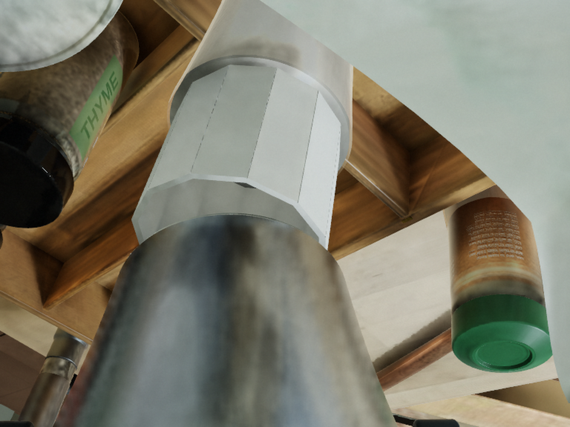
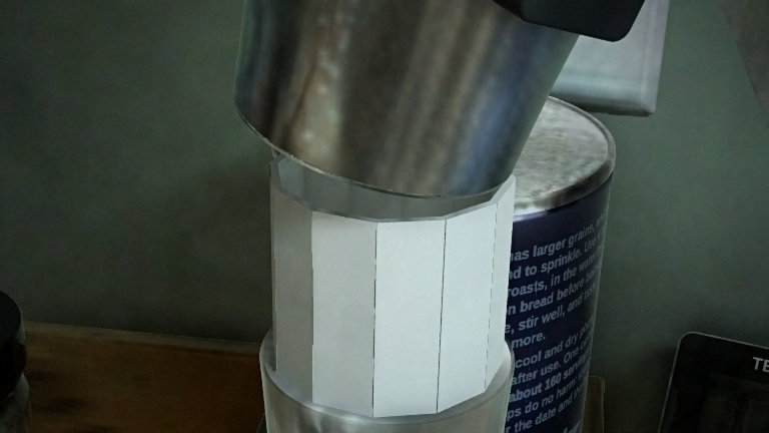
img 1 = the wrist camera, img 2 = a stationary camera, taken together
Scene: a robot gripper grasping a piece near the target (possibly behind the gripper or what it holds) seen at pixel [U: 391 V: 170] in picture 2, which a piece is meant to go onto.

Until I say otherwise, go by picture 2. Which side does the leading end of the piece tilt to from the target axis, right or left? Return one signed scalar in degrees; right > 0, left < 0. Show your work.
Leading end at (374, 125)
20 mm back along its center line: (407, 14)
If it were straight, that would be at (376, 7)
The difference has a component of 30.6 px right
At about 6.28 px/mm, that's 30.6 / 6.28 = 4.9 mm
Its back end leans asin(4.9 / 20) = 14° that way, so its leading end points left
Answer: -14

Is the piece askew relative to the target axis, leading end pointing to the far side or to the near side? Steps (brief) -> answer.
If it were straight, the piece would be seen about 69° from end-on
It's seen about 67° from end-on
Its back end leans 69 - 67 = 2° to the near side, so its leading end points to the far side
Answer: Far side

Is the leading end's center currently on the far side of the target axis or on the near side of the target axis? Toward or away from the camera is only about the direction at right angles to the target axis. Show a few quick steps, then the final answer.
Picture 2: leading end at (374, 125), target at (391, 170)
Picture 1: leading end at (233, 301), target at (229, 244)
Let g be the gap along the axis, d the offset away from picture 2's camera, and s the offset to the right in picture 2
s ≈ -3.1 mm
In picture 2 it looks 7.4 mm out along the axis: 0.92 g + 0.39 d = 7.4
In picture 1 it looks 3.9 mm across the axis (right is positive): -0.92 d + 0.4 s = 3.9
Solving: g = 10.4 mm, d = -5.6 mm
Answer: Near side
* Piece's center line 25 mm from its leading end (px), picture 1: (229, 402)
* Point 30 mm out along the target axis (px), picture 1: (195, 369)
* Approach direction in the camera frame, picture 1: [0.14, -0.73, 0.67]
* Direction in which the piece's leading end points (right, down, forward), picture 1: [-0.04, -0.62, 0.78]
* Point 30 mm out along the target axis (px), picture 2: (396, 1)
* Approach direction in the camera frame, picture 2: [-0.02, 0.91, 0.42]
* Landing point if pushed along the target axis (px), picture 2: (373, 182)
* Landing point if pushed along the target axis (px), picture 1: (242, 262)

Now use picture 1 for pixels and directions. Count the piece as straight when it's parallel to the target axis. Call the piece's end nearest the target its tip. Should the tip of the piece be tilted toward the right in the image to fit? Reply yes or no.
yes
